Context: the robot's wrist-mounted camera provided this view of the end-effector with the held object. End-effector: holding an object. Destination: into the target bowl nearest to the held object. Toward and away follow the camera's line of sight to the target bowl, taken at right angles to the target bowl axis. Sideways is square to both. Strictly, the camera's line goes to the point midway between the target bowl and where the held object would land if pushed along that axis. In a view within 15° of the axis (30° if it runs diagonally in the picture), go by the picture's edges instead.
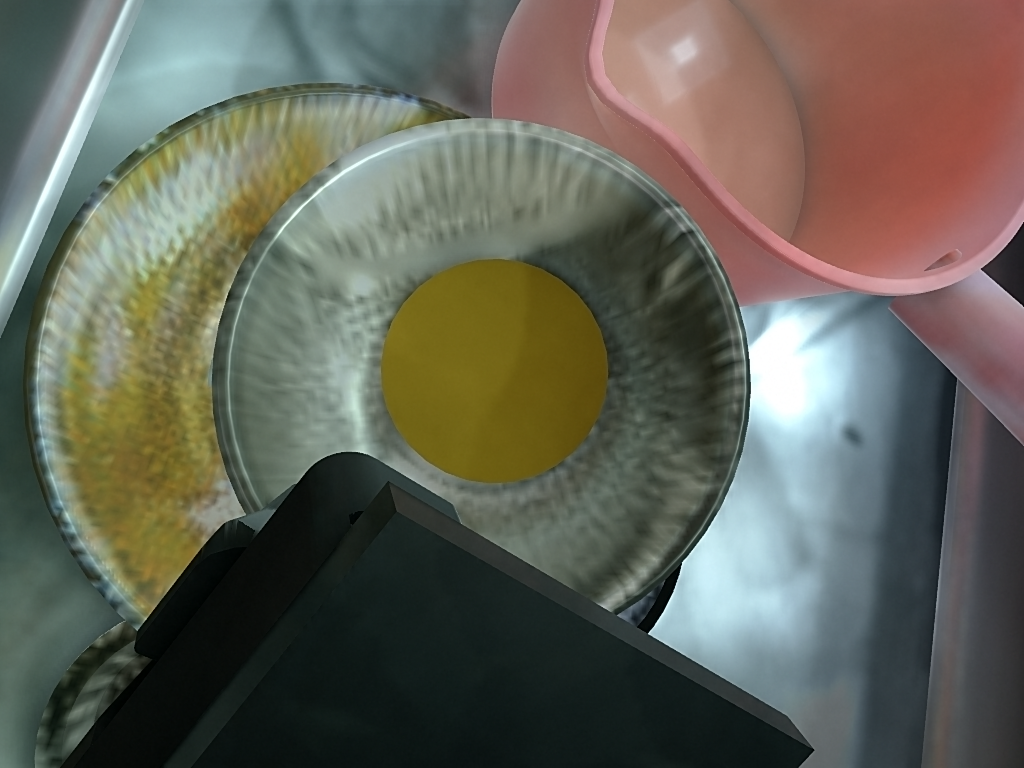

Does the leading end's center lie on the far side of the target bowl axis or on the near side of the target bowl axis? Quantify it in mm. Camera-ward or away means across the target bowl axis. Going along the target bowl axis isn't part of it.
19.1 mm to the far side
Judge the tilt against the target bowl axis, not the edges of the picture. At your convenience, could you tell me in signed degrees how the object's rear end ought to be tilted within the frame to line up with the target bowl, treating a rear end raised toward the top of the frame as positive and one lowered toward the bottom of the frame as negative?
-9°
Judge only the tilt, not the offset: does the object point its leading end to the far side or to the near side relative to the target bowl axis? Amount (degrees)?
20° to the far side
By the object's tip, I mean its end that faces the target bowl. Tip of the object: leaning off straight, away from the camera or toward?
Away
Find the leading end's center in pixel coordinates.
(485, 399)
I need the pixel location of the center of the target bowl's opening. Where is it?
(386, 378)
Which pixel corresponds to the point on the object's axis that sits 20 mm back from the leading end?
(484, 390)
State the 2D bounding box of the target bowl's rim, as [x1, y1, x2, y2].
[44, 94, 640, 692]
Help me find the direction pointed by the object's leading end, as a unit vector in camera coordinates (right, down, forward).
[-0.03, 0.14, 0.99]
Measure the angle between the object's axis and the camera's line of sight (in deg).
7
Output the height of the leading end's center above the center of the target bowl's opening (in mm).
12.6
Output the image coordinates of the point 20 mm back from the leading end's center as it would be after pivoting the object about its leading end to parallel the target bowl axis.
(514, 389)
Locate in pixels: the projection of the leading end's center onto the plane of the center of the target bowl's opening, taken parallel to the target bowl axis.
(469, 405)
